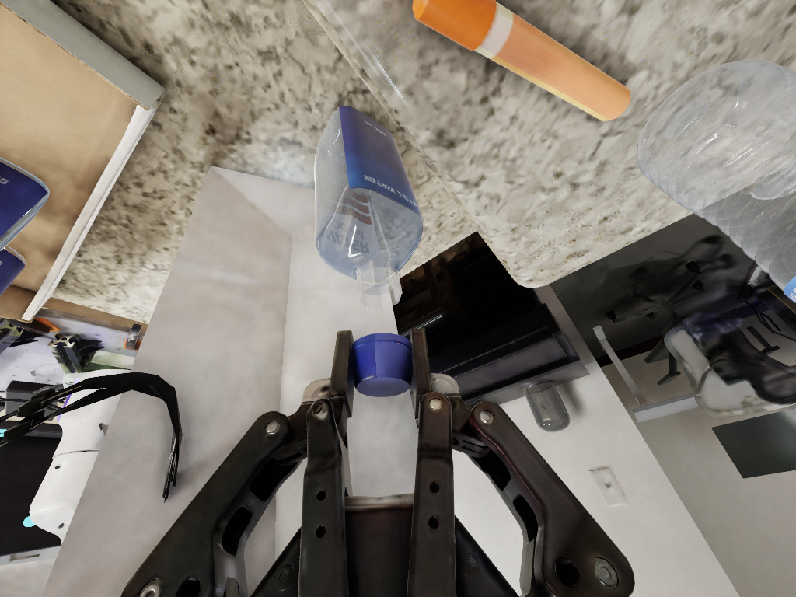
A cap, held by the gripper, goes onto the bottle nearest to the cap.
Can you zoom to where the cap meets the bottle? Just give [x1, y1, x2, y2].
[310, 240, 490, 420]
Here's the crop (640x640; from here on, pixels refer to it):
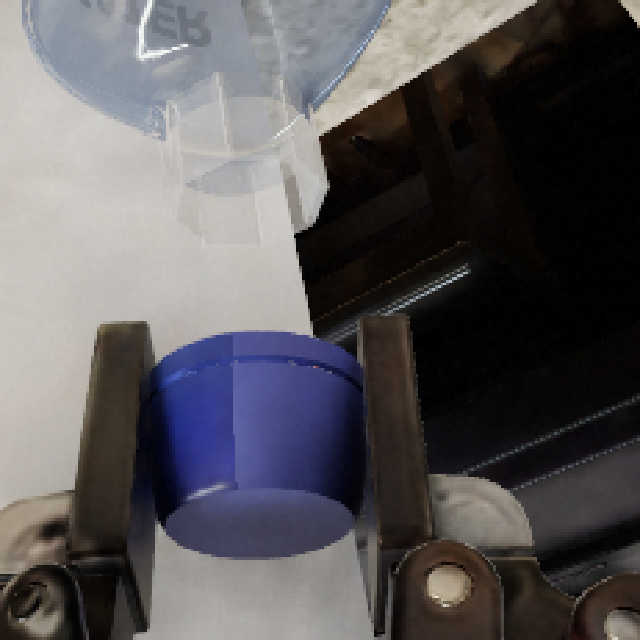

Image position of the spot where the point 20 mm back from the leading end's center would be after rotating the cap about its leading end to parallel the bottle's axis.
[276, 514]

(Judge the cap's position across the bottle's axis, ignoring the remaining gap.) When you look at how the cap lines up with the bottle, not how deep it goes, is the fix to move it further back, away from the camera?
No

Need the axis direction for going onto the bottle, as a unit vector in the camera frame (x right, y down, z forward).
[-0.16, -0.79, 0.59]

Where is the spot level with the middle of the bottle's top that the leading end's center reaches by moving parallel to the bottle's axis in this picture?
[235, 221]

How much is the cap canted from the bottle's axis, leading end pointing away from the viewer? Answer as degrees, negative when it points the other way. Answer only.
1

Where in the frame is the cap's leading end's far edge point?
[264, 429]

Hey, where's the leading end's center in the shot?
[257, 381]

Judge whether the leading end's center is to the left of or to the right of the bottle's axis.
left

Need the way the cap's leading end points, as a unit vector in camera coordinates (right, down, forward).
[-0.05, -0.79, 0.61]

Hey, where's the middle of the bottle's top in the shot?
[247, 204]

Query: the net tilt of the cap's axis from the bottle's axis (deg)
6°

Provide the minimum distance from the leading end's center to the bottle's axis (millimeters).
5 mm
